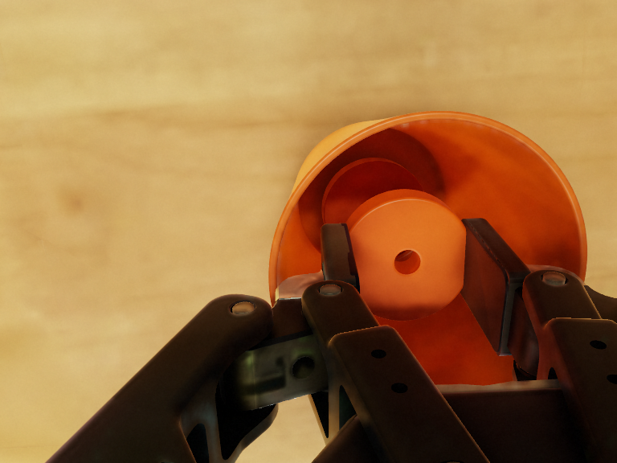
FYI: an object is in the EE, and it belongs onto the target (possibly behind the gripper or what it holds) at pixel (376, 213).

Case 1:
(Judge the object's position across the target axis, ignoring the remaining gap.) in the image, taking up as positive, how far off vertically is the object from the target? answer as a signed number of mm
-1.7 mm
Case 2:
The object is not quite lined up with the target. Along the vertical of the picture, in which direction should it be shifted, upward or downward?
Upward
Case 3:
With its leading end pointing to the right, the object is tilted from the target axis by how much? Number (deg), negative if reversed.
2
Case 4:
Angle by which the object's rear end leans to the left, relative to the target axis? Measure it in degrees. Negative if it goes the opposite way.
2
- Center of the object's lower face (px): (400, 249)
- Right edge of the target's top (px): (428, 212)
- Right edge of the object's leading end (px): (462, 248)
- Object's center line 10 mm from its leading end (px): (406, 262)
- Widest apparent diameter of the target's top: 106 px
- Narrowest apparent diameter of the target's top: 100 px
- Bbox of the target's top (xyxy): [324, 162, 427, 263]
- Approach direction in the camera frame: [-0.07, -0.27, 0.96]
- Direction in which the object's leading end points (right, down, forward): [-0.04, -0.32, 0.95]
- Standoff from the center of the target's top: 36.6 mm
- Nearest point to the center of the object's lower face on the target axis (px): (398, 243)
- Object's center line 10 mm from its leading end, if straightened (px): (408, 260)
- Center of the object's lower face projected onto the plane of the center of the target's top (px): (377, 218)
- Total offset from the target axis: 1.8 mm
